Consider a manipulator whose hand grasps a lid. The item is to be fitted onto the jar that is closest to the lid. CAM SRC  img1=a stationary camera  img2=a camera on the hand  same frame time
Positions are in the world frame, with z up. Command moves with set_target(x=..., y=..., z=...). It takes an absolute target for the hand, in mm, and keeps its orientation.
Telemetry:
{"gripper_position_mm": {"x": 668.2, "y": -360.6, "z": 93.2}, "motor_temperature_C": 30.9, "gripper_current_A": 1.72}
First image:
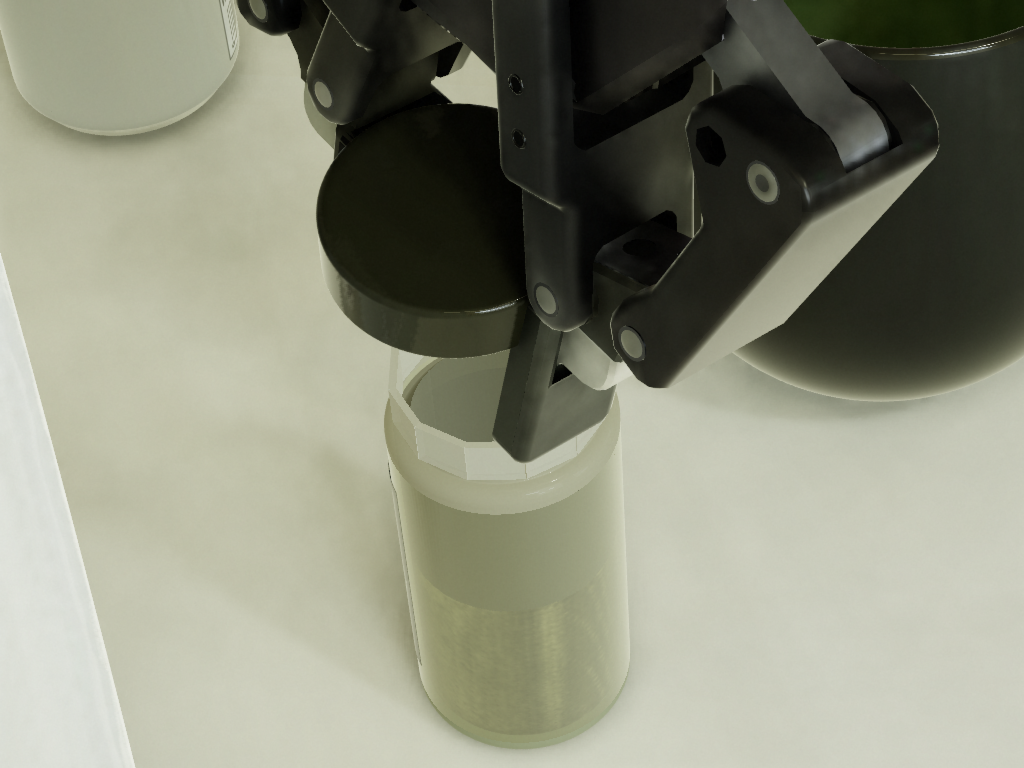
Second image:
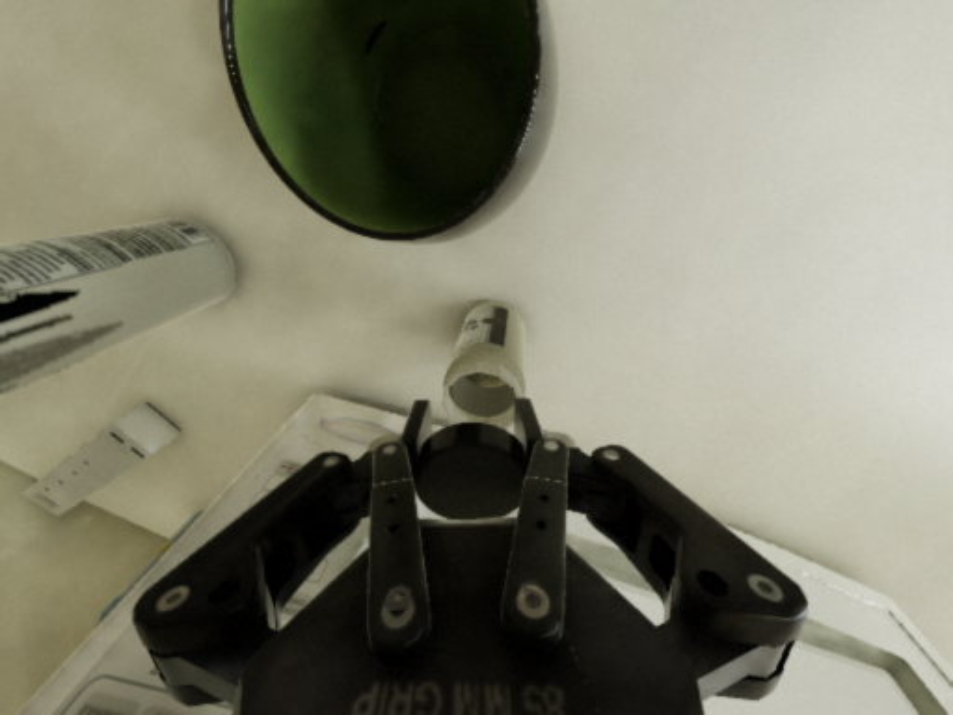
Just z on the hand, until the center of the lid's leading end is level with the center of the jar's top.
set_target(x=668.2, y=-360.6, z=60.8)
